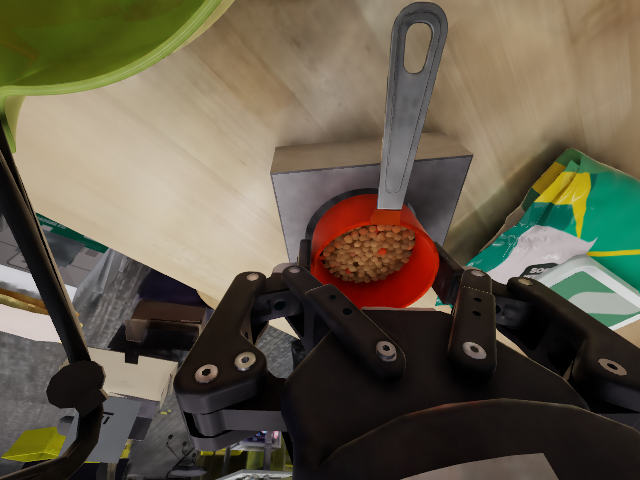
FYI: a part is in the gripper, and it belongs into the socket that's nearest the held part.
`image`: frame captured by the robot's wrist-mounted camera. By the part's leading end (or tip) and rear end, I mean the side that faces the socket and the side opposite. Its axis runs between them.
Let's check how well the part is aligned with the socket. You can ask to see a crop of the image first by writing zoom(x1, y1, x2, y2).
zoom(270, 140, 490, 360)
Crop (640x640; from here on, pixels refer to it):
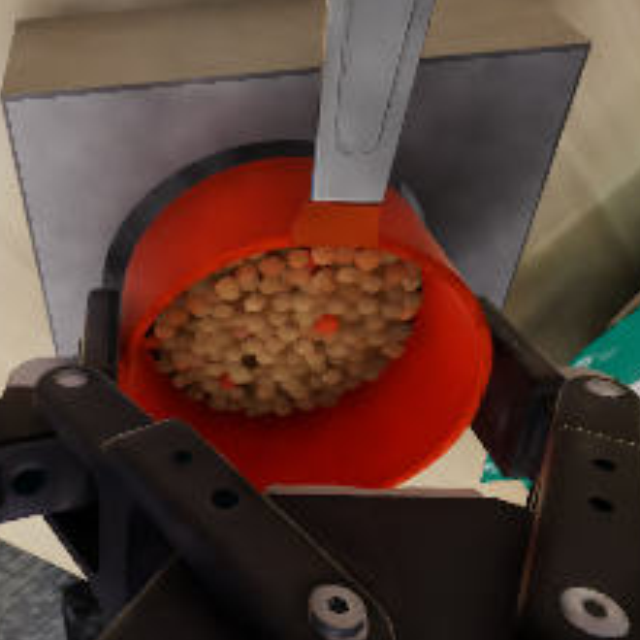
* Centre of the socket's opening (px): [264, 284]
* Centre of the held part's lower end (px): [275, 296]
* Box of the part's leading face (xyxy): [123, 156, 431, 408]
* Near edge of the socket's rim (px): [226, 148]
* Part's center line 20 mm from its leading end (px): [290, 350]
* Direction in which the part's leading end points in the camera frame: [-0.01, -0.57, 0.82]
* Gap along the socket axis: 6.2 mm
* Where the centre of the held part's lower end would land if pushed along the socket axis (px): [271, 280]
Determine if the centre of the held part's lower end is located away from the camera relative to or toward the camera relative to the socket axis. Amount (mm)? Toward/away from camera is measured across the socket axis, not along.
Toward, 0.7 mm
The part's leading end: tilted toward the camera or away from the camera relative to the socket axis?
Away
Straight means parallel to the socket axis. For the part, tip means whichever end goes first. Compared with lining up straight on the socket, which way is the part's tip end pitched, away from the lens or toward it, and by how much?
Away from the lens, 7°
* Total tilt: 7°
